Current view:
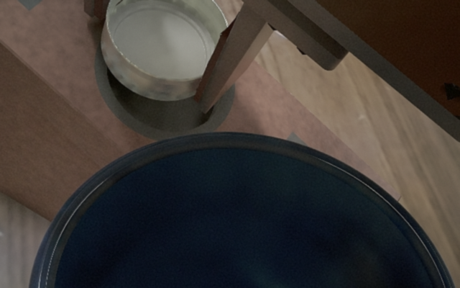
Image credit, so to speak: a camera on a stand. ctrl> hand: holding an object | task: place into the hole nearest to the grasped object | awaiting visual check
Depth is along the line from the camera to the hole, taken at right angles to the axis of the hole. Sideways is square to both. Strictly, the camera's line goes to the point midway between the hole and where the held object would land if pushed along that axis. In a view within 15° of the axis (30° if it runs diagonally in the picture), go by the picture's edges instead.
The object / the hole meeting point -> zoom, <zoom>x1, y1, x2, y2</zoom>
<zoom>0, 0, 270, 270</zoom>
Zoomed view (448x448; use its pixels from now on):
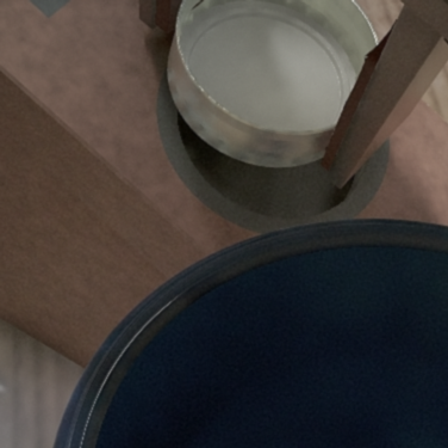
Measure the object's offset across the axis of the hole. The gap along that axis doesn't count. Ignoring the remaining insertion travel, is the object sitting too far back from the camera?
Yes.
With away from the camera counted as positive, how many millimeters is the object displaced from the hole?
3.6 mm
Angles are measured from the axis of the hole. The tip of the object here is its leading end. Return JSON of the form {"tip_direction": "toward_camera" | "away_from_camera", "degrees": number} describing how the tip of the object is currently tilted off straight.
{"tip_direction": "toward_camera", "degrees": 3}
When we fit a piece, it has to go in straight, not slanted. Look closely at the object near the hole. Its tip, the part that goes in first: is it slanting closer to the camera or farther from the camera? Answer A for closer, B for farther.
A
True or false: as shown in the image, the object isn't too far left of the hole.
False
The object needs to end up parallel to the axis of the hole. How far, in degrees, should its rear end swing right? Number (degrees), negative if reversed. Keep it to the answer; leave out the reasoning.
+6
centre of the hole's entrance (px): x=277, y=123
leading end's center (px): x=264, y=83
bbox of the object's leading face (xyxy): [166, 3, 358, 169]
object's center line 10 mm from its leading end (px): x=276, y=54
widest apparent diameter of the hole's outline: 205 px
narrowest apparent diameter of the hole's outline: 173 px
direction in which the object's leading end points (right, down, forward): [-0.31, 0.44, 0.84]
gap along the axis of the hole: 3.6 mm
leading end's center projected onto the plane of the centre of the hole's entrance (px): x=259, y=91
